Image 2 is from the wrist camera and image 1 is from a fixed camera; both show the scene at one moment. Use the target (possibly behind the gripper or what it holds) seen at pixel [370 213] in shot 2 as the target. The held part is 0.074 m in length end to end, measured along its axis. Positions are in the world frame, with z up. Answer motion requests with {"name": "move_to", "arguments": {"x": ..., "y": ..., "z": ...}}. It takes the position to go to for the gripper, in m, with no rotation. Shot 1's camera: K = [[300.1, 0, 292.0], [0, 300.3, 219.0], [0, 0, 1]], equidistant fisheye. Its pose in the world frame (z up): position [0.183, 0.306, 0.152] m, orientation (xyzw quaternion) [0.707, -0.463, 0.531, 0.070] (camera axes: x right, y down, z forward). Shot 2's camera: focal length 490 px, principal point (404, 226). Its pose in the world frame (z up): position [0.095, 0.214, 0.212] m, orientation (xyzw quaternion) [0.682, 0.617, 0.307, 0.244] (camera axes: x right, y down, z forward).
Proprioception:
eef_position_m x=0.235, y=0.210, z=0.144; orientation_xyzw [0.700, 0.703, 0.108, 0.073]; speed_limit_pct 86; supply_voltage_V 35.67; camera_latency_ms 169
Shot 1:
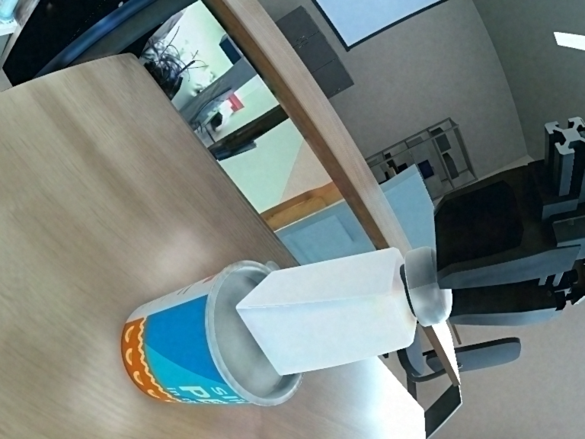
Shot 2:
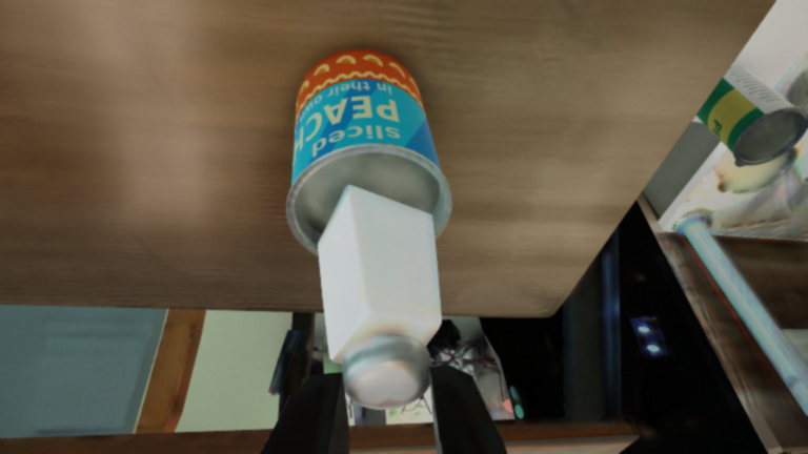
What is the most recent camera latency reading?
169 ms
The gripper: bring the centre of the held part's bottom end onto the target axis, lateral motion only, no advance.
{"name": "move_to", "arguments": {"x": 0.231, "y": 0.210, "z": 0.144}}
